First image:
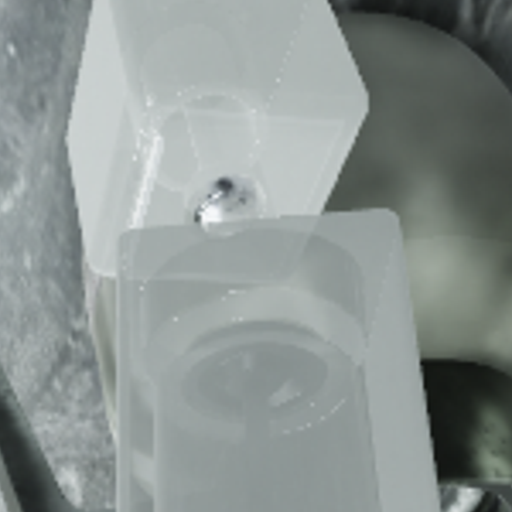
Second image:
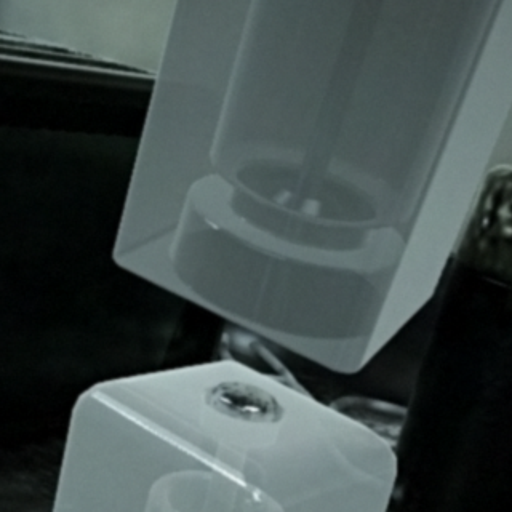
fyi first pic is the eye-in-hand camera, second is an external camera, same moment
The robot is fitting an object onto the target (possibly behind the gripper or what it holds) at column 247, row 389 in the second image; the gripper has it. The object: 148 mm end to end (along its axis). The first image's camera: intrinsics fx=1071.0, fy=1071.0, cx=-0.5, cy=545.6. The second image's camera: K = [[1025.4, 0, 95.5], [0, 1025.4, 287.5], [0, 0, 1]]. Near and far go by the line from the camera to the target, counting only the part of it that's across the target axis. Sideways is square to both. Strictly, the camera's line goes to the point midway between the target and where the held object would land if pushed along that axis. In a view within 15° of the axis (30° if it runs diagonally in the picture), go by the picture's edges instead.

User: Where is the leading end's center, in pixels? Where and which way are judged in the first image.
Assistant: (248, 302)
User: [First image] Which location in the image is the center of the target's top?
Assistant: (227, 219)
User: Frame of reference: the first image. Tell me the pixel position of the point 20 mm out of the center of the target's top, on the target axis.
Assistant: (247, 290)
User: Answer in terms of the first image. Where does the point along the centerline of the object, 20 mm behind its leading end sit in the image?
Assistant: (254, 392)
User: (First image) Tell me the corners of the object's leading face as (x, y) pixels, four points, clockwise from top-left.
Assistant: (114, 226), (401, 204), (361, 366), (129, 379)
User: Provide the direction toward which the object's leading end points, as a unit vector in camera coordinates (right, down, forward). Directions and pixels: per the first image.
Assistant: [0.04, -0.91, 0.42]
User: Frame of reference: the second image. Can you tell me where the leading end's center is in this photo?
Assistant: (277, 279)
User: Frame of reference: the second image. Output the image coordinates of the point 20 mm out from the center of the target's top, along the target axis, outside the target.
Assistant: (271, 290)
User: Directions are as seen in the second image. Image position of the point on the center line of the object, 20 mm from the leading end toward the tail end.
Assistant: (310, 179)
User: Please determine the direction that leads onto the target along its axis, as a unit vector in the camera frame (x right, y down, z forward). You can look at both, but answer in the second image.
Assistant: [-0.18, 0.94, 0.28]
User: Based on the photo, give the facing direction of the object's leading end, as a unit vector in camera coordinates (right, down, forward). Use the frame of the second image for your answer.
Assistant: [-0.21, 0.87, 0.45]
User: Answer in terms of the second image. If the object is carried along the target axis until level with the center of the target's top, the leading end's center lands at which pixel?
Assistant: (249, 391)
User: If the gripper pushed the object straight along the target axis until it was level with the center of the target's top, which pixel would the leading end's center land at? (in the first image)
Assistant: (226, 221)
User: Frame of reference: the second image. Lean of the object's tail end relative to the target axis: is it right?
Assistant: Yes
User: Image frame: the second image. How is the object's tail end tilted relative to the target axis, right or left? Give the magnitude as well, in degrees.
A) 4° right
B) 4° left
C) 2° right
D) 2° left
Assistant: A
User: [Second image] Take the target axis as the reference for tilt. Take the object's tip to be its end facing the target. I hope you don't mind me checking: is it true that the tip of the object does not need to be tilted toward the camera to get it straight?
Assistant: No
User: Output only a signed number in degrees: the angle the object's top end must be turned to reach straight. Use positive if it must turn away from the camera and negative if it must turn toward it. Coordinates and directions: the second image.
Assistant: 10
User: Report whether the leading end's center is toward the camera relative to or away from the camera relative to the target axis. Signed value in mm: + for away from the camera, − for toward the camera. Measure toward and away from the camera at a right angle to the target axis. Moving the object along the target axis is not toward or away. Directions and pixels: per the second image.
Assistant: 0
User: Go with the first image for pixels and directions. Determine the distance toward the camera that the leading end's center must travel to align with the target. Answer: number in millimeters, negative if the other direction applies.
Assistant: 1
